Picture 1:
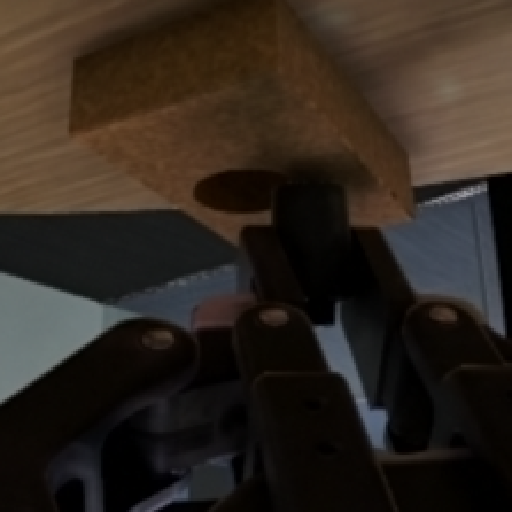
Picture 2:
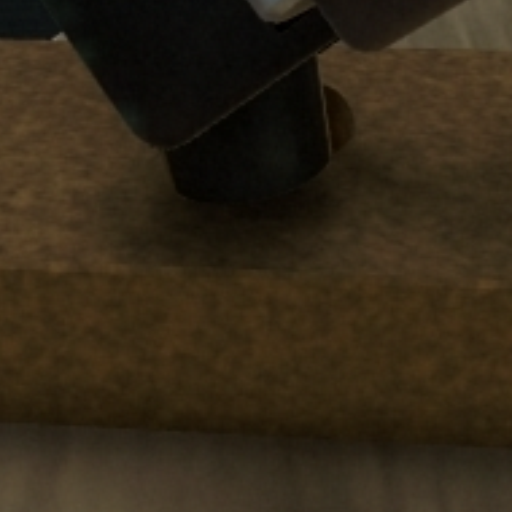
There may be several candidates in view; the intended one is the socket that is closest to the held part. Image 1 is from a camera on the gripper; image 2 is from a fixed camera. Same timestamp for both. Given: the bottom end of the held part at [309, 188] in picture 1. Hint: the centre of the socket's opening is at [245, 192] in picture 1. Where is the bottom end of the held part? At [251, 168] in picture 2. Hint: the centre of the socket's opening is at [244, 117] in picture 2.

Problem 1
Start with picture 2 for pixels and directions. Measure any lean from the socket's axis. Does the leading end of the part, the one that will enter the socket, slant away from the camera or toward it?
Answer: toward
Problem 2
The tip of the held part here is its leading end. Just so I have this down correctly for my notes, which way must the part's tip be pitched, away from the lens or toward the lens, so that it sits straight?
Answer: Away
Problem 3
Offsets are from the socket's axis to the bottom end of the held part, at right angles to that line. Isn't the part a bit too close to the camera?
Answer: Yes
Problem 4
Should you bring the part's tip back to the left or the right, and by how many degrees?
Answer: The left, 12°
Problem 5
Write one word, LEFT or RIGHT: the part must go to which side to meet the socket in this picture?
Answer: LEFT
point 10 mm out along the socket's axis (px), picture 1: [246, 235]
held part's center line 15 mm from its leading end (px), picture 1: [310, 260]
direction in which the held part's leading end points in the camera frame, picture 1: [0.01, -0.99, 0.17]
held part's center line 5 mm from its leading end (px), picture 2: [240, 120]
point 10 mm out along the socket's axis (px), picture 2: [245, 31]
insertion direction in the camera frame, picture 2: [0.04, 0.92, 0.40]
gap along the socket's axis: 3.1 mm
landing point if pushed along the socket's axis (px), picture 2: [250, 196]
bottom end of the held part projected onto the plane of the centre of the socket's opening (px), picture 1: [308, 174]
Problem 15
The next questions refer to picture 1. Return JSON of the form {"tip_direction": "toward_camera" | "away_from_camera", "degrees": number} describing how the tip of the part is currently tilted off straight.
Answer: {"tip_direction": "toward_camera", "degrees": 14}
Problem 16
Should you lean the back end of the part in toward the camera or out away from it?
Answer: toward
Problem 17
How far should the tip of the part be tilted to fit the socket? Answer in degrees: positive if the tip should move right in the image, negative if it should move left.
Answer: -2°
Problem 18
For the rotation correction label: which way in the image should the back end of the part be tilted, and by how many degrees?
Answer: Right, 2°
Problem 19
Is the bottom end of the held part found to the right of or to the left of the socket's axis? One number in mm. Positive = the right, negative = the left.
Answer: +13.6
